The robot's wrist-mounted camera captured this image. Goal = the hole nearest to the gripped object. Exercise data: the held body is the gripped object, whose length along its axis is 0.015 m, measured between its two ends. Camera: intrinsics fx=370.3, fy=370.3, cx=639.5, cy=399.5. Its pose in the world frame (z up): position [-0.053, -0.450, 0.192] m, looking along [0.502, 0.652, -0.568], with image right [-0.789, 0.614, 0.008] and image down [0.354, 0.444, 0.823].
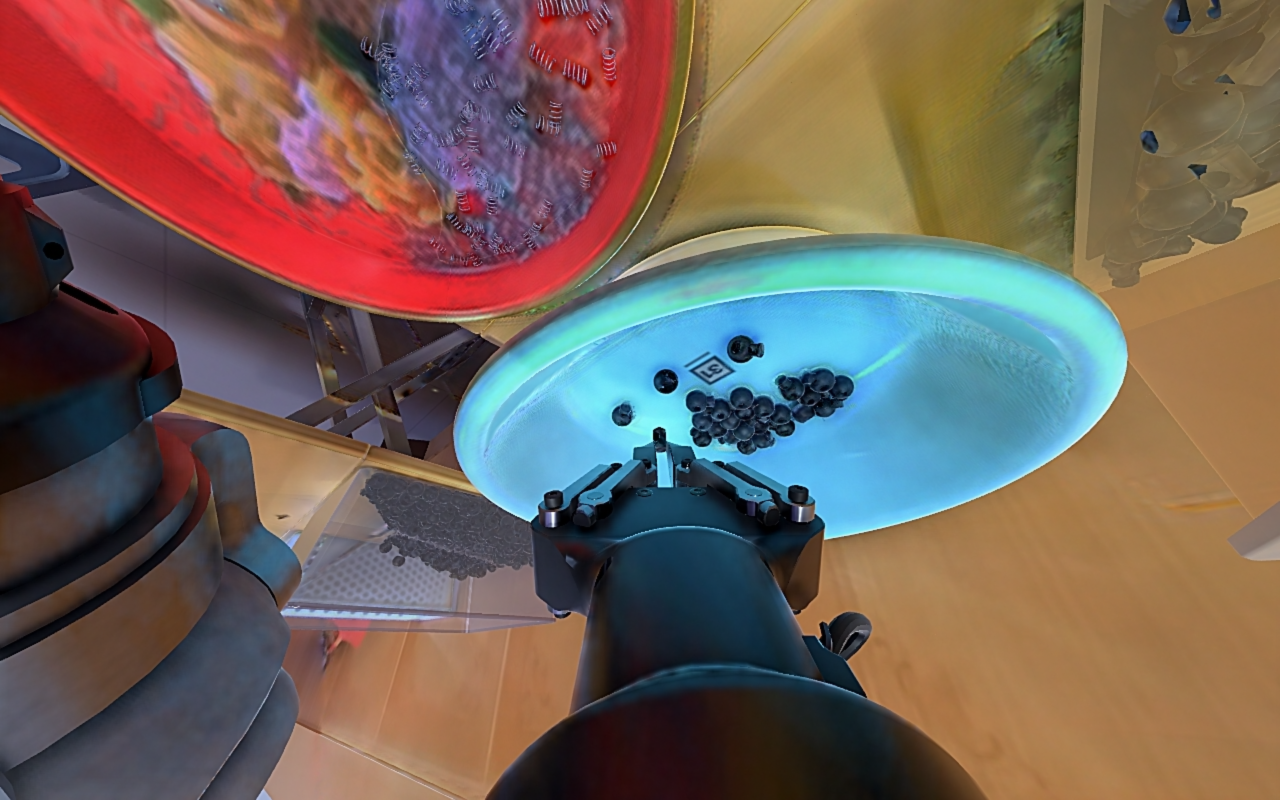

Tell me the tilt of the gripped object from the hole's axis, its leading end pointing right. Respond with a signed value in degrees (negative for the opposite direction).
0
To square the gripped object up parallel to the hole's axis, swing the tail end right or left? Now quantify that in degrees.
0 deg
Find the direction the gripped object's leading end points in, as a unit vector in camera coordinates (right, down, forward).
[-0.02, -0.85, 0.52]
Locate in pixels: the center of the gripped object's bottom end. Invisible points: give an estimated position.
[659, 427]
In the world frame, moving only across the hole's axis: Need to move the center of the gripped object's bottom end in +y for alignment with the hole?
Yes
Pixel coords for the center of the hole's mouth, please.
[666, 389]
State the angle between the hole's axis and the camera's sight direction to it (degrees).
54 deg
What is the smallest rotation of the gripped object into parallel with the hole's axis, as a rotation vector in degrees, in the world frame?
[3, -1, 0]
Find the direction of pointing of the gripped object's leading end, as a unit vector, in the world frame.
[-0.02, -0.05, -1.00]
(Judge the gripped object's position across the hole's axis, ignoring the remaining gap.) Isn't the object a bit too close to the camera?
Yes
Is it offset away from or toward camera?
Toward
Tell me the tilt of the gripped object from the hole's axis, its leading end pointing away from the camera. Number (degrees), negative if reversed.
-3
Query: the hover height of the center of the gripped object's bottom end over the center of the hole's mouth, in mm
36.3 mm
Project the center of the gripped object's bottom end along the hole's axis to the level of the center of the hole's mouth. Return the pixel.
[657, 382]
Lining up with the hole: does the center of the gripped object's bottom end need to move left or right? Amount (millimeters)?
Right, 6.1 mm
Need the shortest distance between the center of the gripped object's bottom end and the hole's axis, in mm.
11.0 mm
